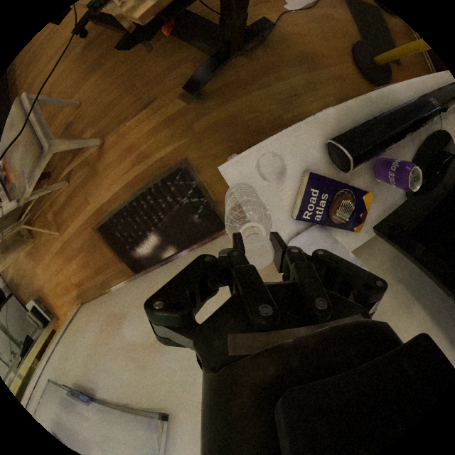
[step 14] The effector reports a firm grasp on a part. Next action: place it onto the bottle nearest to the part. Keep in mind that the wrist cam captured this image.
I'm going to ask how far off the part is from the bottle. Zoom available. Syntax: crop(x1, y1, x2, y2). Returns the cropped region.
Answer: crop(190, 180, 290, 280)
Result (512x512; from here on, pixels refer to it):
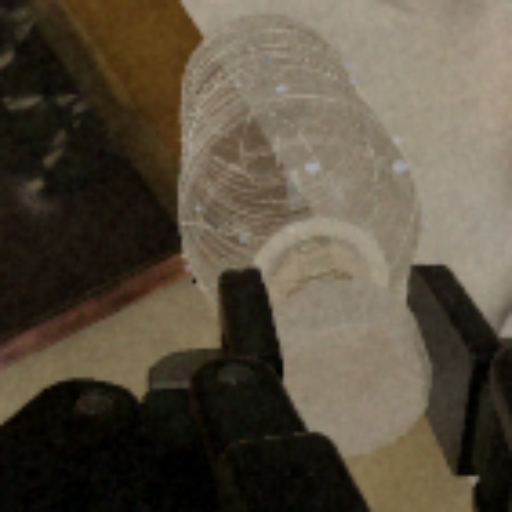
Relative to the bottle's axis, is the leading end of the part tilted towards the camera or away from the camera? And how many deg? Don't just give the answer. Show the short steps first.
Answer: Leading end at (337, 348)
10 mm back along its center line: (346, 383)
If it were straight, that would be at (346, 378)
The difference has a component of 5.0 px away from the camera
At about 4.95 px/mm, that's 5.0 / 4.95 = 1.0 mm
Its rear end leans asin(1.0 / 10) = 6° that way, so its leading end points towards the camera
=> 6 degrees towards
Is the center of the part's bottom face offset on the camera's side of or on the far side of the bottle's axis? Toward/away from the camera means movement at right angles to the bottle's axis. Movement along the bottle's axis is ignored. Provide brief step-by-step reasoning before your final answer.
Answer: Leading end at (337, 348), bottle at (326, 312)
Gap along the axis ≈ 34.1 mm
Pushed straight on, it lands at (314, 265)
Its miss has a component of 48.7 px towards the camera
Scale that way ≈ 4.2 px/mm
Offset = 48.7 / 4.2 = 11.6 mm
=> Camera's side
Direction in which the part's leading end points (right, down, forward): [-0.02, -0.50, 0.87]
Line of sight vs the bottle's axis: 29 degrees
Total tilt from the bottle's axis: 6 degrees
